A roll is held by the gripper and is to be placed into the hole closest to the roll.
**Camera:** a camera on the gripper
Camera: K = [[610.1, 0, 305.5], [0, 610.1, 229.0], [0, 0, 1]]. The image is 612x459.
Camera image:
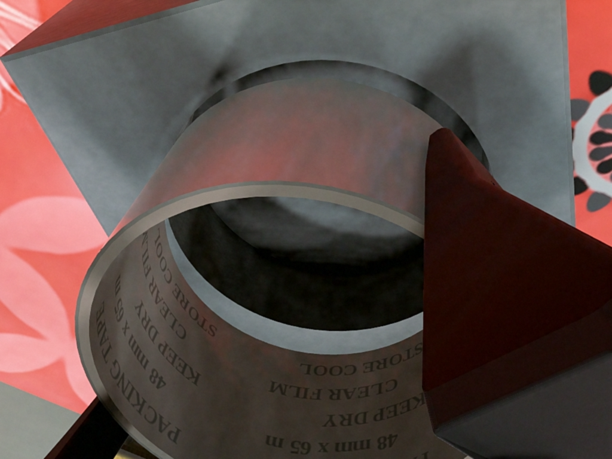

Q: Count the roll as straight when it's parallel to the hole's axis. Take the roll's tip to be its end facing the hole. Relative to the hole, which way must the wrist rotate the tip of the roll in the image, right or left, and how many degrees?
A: Left, 2 degrees
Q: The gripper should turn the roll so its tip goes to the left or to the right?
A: So the tip goes to the left.
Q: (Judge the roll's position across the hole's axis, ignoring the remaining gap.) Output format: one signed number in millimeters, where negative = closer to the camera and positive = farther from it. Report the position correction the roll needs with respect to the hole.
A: -0.8
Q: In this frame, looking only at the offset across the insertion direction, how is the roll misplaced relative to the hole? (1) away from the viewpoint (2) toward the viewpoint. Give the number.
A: 1
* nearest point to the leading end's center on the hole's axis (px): (323, 238)
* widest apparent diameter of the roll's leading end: 339 px
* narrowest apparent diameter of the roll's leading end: 279 px
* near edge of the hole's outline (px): (347, 61)
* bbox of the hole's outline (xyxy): [164, 60, 495, 331]
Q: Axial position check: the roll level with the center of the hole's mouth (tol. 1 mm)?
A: no
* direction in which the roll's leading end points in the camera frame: [0.12, -0.55, 0.83]
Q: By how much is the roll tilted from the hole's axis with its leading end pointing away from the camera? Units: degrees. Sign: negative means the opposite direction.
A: 4
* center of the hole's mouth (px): (326, 217)
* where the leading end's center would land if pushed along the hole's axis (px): (320, 219)
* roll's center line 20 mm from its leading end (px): (308, 291)
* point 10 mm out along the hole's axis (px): (322, 242)
